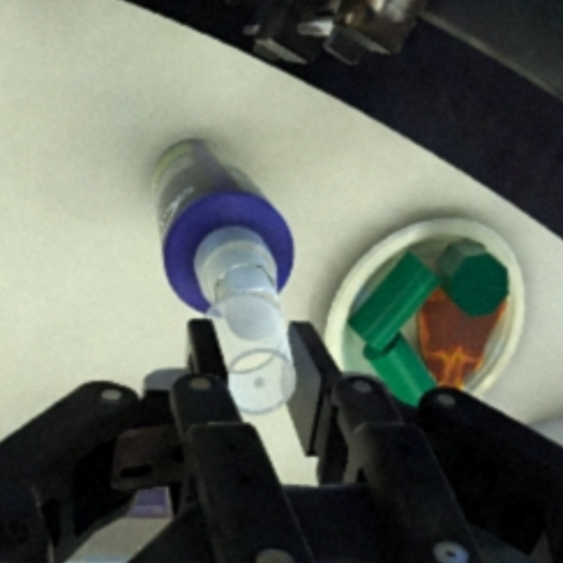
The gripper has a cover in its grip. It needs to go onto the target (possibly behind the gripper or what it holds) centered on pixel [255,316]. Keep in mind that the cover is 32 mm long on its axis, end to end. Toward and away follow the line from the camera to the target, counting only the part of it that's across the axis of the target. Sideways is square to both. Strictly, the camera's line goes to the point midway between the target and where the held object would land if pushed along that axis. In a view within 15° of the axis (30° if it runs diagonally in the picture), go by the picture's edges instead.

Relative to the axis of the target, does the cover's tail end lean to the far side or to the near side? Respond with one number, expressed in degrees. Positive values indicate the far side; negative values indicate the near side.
-4

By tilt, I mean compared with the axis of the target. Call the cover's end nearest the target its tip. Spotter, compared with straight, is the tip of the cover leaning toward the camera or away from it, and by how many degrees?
Away from the camera, 4°

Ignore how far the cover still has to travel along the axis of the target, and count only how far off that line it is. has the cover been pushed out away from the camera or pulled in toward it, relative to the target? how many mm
pushed out away from the camera, 1 mm

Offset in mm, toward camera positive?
-1 mm
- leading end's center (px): (241, 333)
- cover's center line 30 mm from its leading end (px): (258, 380)
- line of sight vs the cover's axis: 25°
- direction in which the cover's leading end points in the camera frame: [0.03, -0.36, 0.93]
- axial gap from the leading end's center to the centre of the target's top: 4 mm
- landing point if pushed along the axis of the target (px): (239, 327)
